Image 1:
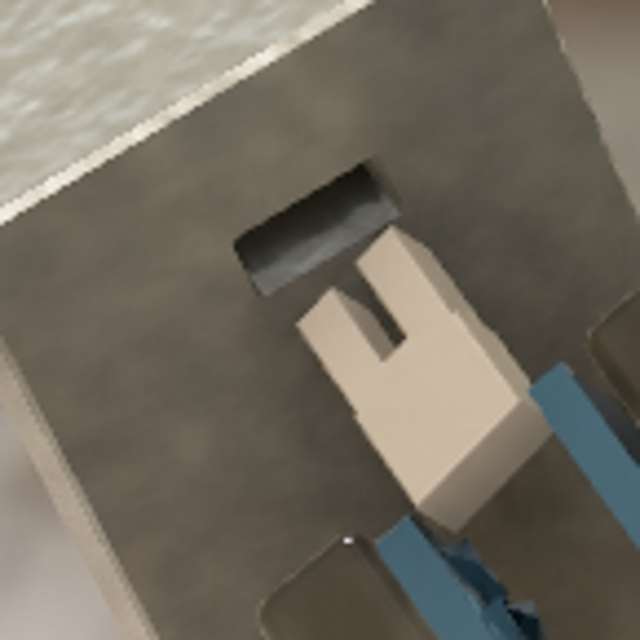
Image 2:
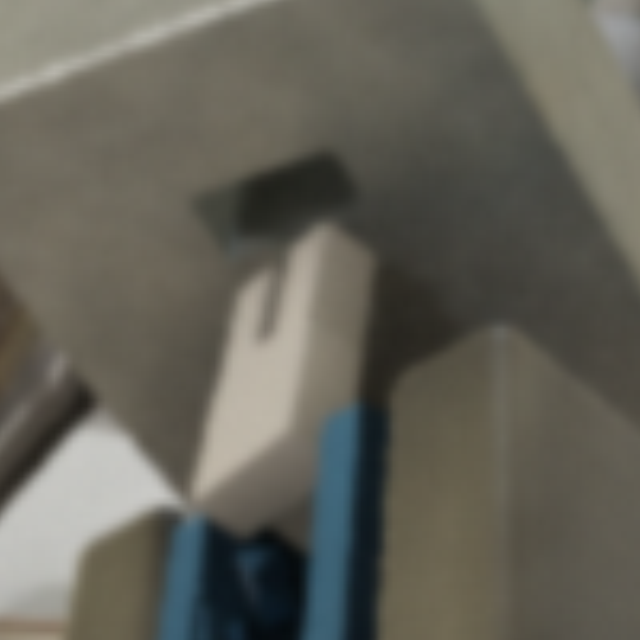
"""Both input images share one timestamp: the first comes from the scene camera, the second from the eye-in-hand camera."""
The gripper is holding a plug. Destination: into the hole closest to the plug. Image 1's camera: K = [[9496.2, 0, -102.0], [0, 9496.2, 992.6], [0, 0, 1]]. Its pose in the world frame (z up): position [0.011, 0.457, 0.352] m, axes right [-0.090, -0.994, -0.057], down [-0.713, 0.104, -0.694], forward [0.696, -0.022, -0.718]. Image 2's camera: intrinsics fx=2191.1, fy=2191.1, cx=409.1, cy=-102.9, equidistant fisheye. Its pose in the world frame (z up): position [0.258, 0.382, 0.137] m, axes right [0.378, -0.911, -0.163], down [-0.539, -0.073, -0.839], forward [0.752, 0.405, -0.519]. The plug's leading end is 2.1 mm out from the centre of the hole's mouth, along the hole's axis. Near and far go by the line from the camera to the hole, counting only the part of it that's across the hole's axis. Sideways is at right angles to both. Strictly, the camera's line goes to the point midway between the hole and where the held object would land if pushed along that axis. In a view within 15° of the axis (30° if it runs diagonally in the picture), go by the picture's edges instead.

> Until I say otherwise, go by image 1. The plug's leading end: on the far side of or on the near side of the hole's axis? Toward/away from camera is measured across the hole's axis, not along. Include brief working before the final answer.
Image 1: leading end at (362,287), hole at (318,226)
Image 2: leading end at (307,274), hole at (279,206)
Let g be the gap along the axis, d the offset away from image 1's camera, and s the offset to the right in image 1
s ≈ 0.0 mm
In image 1 it looks 3.3 mm out along the axis: 0.73 g + 0.69 d = 3.3
In image 2 it looks 1.8 mm across the axis (right is positive): 0.7 d + 0.72 s = 1.8
Solving: g = 2.1 mm, d = 2.6 mm
Final answer: far side

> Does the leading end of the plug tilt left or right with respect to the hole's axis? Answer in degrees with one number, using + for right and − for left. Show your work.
Leading end at (362,287)
10 mm back along its center line: (458,424)
If it were straight, that would be at (461,425)
The difference has a component of 1.5 px left
At about 23.27 px/mm, that's 1.5 / 23.27 = 0.1 mm
Its rear end leans asin(0.1 / 10) = 1° that way, so its leading end points right
Final answer: 1

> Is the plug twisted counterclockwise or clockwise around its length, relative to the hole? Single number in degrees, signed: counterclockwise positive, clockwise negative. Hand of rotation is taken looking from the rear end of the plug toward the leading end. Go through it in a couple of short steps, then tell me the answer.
Across its leading end, its midline runs from (314,337) to (410,237)
Matched to the hole, that would run from (301,323) to (423,251)
So it's rolled about 22° counterclockwise
Final answer: 22
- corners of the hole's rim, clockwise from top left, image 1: (230,241), (379,152), (406,211), (259,300)
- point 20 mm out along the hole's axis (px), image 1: (519,505)
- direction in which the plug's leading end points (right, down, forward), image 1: [-0.38, -0.64, 0.67]
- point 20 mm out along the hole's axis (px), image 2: (217,542)
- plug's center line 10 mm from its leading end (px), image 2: (277,433)
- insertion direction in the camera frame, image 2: [0.07, -0.54, 0.84]
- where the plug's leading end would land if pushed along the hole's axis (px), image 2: (312,243)
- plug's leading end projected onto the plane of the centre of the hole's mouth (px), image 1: (341,259)
